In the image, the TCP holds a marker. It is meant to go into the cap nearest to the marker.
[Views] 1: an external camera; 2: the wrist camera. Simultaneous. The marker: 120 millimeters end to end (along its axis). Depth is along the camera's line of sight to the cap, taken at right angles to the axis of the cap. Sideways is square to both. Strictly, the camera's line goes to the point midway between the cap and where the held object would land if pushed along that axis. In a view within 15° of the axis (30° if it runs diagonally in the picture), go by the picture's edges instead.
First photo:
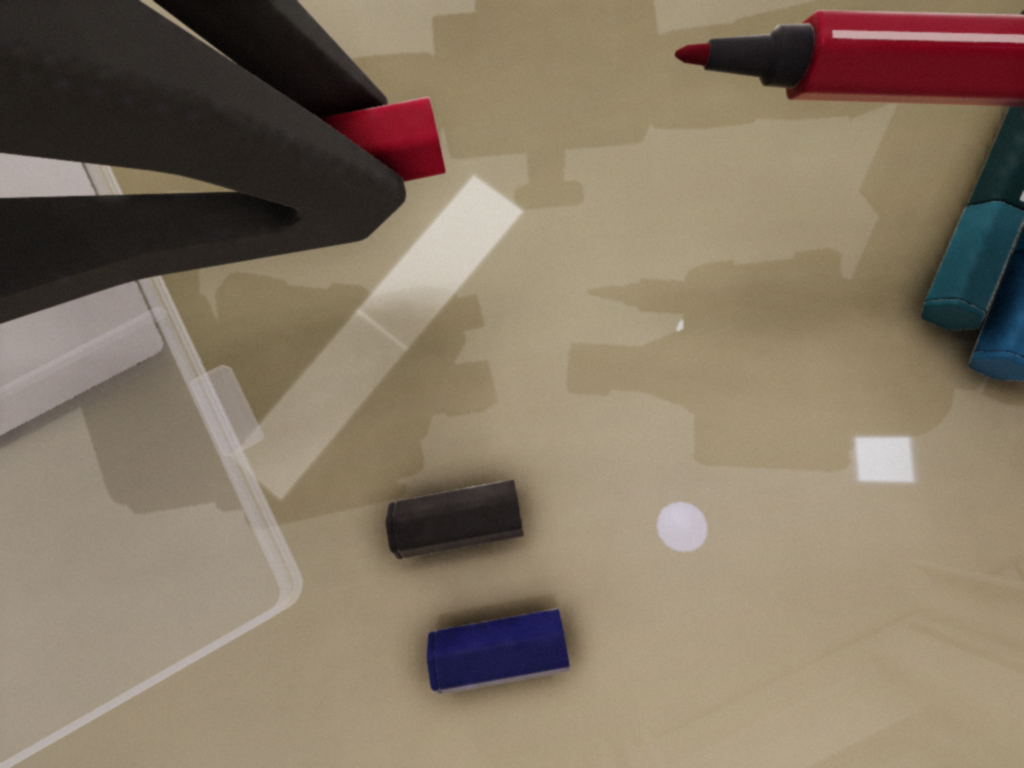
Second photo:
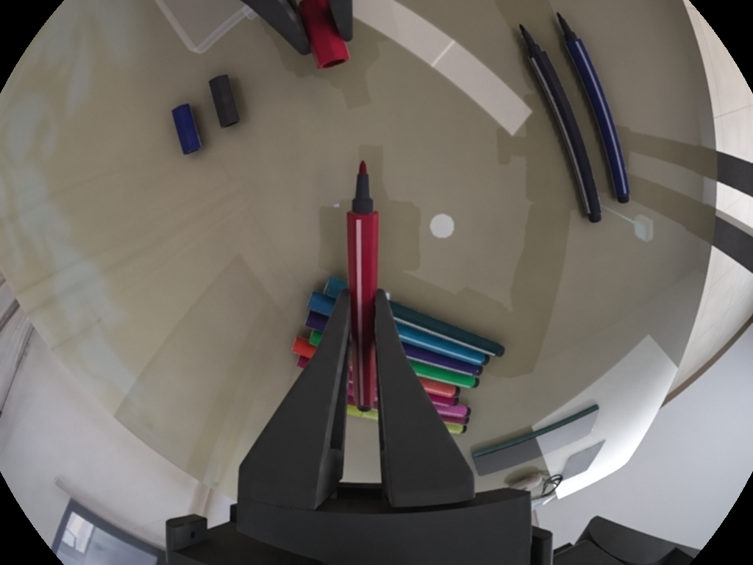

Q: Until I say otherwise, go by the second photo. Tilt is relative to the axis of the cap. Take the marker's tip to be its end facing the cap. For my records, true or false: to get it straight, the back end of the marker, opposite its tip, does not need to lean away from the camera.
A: False
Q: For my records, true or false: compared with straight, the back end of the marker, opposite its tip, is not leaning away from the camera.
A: True
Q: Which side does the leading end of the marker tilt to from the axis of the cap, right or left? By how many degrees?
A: 16.6° right
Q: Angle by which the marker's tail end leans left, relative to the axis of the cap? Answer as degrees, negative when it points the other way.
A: 16.6
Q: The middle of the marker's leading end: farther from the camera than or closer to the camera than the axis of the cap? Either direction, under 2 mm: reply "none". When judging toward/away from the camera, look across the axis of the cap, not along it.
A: Closer
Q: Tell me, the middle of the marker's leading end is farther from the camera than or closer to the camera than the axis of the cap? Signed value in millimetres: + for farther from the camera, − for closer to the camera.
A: -7
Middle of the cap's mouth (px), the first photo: (437, 135)
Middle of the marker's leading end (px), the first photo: (674, 53)
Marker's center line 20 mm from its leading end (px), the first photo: (818, 57)
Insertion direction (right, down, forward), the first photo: [-0.97, 0.22, -0.05]
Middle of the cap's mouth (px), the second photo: (333, 63)
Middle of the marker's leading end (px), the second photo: (362, 160)
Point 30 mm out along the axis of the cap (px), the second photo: (358, 143)
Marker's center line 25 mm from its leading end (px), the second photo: (362, 232)
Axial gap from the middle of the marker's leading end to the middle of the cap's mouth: 35 mm
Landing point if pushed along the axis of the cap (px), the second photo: (331, 59)
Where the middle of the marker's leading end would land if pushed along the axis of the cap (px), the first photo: (430, 101)
